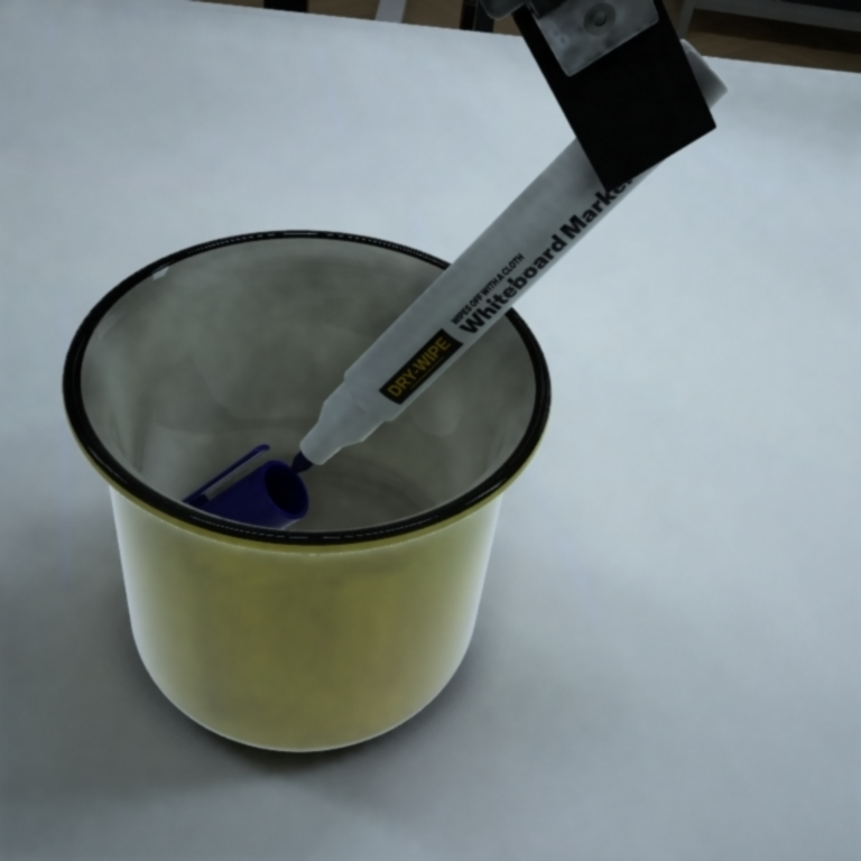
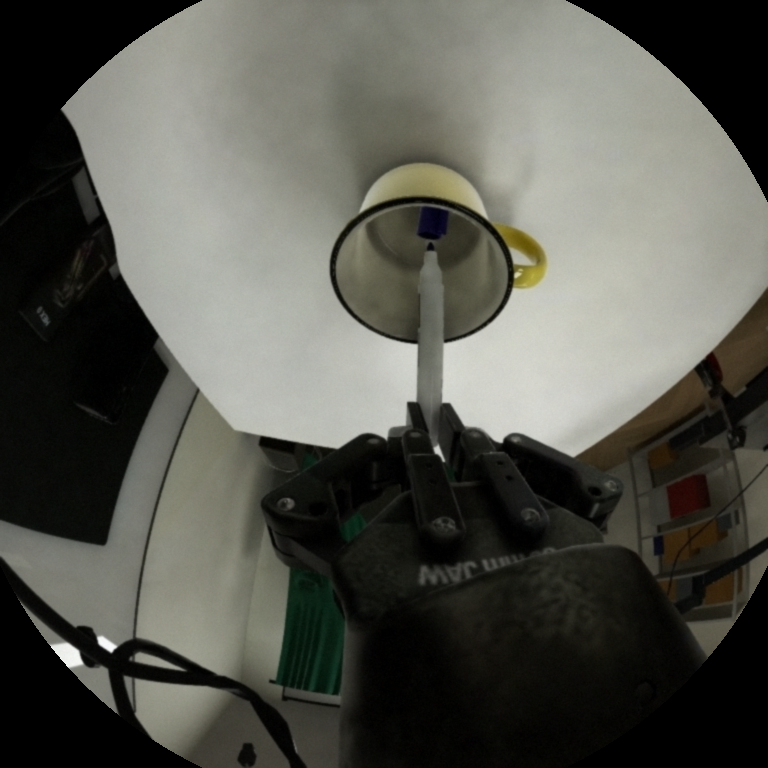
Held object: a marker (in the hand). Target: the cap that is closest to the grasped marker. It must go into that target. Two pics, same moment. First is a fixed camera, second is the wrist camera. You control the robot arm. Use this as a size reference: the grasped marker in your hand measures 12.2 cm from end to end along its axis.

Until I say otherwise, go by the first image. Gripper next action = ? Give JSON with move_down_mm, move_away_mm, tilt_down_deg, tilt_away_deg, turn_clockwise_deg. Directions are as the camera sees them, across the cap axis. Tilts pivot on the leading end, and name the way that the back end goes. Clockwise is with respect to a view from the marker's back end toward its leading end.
{"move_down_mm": 2.6, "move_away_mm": 0.3, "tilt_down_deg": 10, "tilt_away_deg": -2, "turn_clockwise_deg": 0}
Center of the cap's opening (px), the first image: (285, 489)
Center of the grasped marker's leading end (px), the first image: (292, 471)
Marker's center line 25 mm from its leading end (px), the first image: (360, 404)
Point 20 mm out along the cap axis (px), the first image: (346, 451)
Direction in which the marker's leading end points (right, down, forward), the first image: [-0.67, 0.61, 0.42]
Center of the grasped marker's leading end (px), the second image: (430, 242)
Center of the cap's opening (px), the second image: (429, 235)
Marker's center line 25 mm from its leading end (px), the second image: (431, 280)
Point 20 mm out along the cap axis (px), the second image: (424, 265)
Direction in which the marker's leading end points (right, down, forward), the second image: [0.02, -1.00, -0.06]
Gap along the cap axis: 5 mm
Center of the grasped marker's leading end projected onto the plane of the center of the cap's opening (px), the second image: (431, 235)
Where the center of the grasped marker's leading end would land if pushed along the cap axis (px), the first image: (279, 480)
